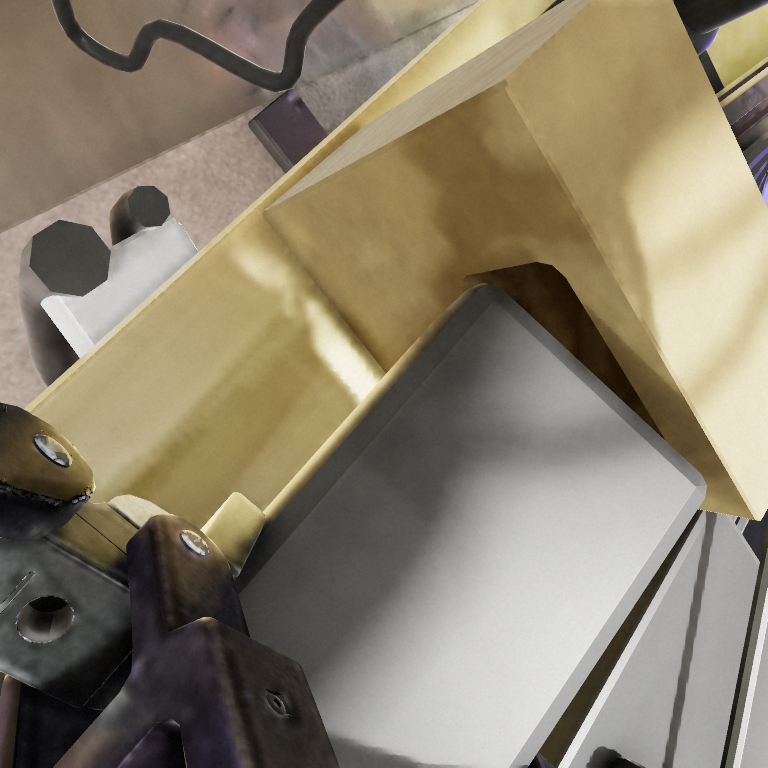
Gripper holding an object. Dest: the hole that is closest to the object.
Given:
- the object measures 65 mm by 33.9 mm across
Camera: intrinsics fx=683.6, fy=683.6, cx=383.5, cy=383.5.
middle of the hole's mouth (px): (568, 375)
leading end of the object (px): (569, 390)
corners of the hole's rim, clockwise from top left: (452, 278), (554, 258), (687, 475), (578, 459)
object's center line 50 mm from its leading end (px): (430, 568)
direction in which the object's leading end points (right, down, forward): [0.64, -0.72, 0.29]
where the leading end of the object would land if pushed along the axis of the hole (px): (594, 358)
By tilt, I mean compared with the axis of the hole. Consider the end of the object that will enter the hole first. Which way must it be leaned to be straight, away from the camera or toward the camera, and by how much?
Away from the camera, 5°
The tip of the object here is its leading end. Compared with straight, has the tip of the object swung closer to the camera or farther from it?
closer
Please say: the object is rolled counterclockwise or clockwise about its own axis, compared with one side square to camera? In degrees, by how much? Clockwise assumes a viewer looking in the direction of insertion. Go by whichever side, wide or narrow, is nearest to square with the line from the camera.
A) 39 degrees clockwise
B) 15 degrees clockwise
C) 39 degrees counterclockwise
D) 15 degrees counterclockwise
B
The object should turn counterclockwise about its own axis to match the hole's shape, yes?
no
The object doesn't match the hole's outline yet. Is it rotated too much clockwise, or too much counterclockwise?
It's rotated too much counterclockwise.
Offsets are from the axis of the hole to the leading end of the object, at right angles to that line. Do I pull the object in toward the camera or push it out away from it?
Push it out away from the camera, 12.4 mm.
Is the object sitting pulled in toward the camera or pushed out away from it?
Pulled in toward the camera, 12.4 mm.
